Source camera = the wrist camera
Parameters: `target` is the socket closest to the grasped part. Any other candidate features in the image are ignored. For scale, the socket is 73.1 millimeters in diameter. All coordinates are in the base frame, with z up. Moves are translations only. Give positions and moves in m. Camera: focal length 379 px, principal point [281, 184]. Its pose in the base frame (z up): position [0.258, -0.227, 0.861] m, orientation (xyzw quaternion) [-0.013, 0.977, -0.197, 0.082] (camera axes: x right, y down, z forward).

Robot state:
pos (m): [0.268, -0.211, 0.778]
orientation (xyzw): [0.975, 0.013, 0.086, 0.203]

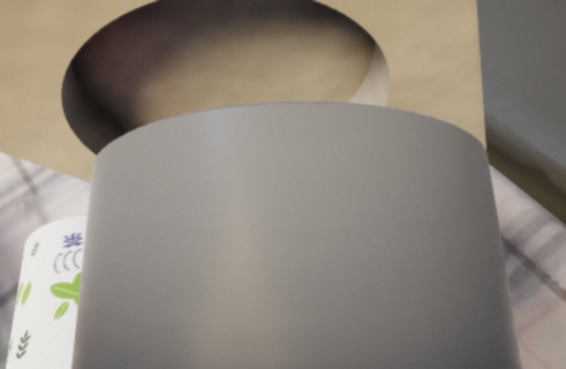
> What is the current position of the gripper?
[0.268, -0.211, 0.778]
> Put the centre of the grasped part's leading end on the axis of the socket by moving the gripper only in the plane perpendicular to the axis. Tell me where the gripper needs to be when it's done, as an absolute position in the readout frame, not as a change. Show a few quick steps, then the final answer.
Now at [0.268, -0.211, 0.778]
Move by [0.010, 0.002, -0.004]
x: 0.268 + 0.010 = 0.278
y: -0.211 + 0.002 = -0.209
z: 0.778 - 0.004 = 0.774
Answer: [0.278, -0.209, 0.774]
